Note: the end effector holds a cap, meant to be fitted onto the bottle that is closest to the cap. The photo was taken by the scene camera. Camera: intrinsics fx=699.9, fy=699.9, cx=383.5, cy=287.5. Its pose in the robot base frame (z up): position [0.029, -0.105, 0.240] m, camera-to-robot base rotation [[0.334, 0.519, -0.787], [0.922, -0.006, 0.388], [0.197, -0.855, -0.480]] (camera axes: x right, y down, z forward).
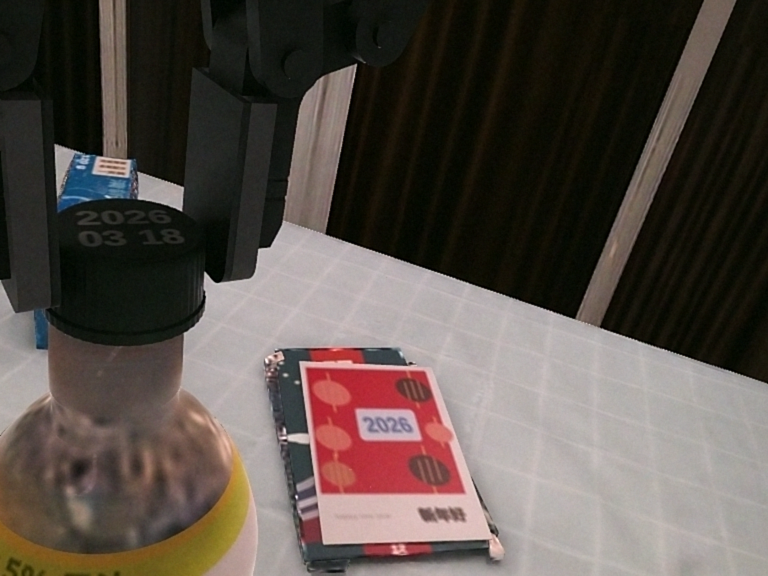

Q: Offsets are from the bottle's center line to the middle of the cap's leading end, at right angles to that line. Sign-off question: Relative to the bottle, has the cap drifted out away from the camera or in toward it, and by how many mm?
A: Out away from the camera, 3.2 mm
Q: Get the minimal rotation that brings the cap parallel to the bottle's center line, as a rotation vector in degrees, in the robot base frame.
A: [0, 0, 0]
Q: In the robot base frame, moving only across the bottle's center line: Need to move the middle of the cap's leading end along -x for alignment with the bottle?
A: No
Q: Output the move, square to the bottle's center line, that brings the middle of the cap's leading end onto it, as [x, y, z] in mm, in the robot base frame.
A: [3.1, -1.5, 0.0]
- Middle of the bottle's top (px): (118, 321)
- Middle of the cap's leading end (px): (125, 302)
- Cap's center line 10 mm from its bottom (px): (127, 258)
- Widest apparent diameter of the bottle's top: 135 px
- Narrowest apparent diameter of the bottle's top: 71 px
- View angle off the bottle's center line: 56°
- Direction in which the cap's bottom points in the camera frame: [-0.20, 0.86, 0.47]
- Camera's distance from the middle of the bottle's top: 14.7 cm
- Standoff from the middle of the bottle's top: 2.4 mm
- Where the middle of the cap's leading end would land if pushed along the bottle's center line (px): (125, 312)
